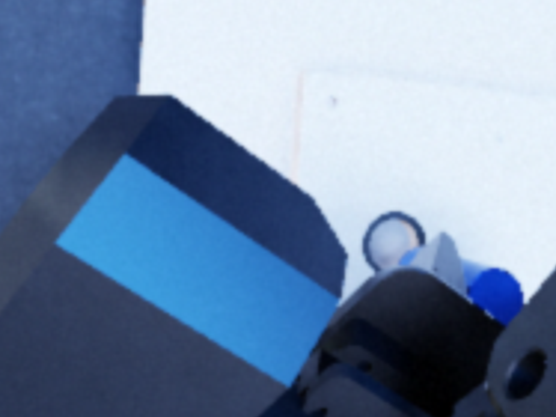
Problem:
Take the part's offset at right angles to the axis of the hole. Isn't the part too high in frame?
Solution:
No

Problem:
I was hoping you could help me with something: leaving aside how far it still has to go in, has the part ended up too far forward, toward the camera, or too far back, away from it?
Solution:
back
